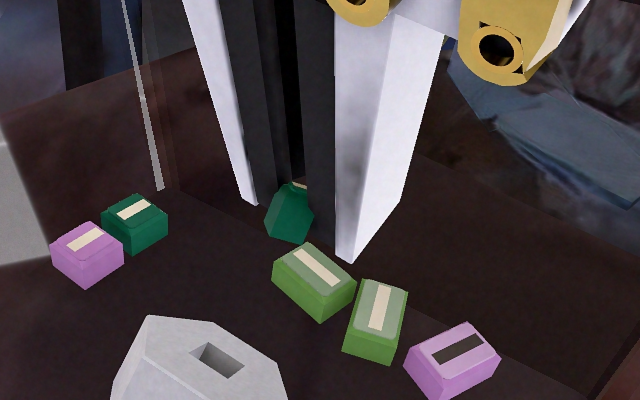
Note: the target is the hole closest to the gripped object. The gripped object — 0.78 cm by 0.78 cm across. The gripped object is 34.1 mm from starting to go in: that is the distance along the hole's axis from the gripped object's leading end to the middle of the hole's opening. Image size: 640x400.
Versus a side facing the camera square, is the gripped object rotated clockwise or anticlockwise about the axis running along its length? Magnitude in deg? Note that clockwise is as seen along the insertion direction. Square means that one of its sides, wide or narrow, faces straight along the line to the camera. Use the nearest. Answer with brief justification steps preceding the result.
Across its leading end, its midline runs from [266, 228] to [298, 237]
Square to the camera, that would run from [266, 226] to [298, 239]
So it's rolled about 20° anticlockwise
So: 20 deg anticlockwise
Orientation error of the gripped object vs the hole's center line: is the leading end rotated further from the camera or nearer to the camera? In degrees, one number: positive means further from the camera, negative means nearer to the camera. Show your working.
Leading end at [282, 233]
10 mm back along its center line: [298, 193]
If it were straight, that would be at [302, 194]
The difference has a component of 0.8 px nearer to the camera
At about 0.56 px/mm, that's 0.8 / 0.56 = 1.4 mm
Its rear end leans asin(1.4 / 10) = 8° that way, so its leading end points further from the camera
So: 8
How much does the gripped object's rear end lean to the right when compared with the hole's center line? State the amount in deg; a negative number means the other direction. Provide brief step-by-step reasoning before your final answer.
Leading end at [282, 233]
10 mm back along its center line: [298, 193]
If it were straight, that would be at [302, 194]
The difference has a component of 3.8 px to the left
At about 4.52 px/mm, that's 3.8 / 4.52 = 0.8 mm
Its rear end leans asin(0.8 / 10) = 5° that way, so its leading end points to the right
So: -5
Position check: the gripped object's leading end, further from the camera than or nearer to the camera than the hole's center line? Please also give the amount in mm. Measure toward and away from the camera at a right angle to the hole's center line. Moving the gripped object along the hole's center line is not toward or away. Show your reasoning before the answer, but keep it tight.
Leading end at [282, 233], hole at [217, 359]
Gap along the axis ≈ 34.1 mm
Pushed straight in, it lands at [214, 361]
Its miss has a component of 3.1 px nearer to the camera
Scale that way ≈ 1.84 px/mm
Offset = 3.1 / 1.84 = 1.7 mm
So: 1.7 mm nearer
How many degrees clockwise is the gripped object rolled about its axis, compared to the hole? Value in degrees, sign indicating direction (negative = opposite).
-35
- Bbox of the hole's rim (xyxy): [188, 341, 245, 379]
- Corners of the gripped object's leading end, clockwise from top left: [263, 221], [294, 230], [301, 245], [269, 236]
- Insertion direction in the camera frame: [-0.47, 0.88, 0.12]
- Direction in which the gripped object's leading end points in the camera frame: [-0.38, 0.89, 0.27]
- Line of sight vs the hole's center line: 66 deg
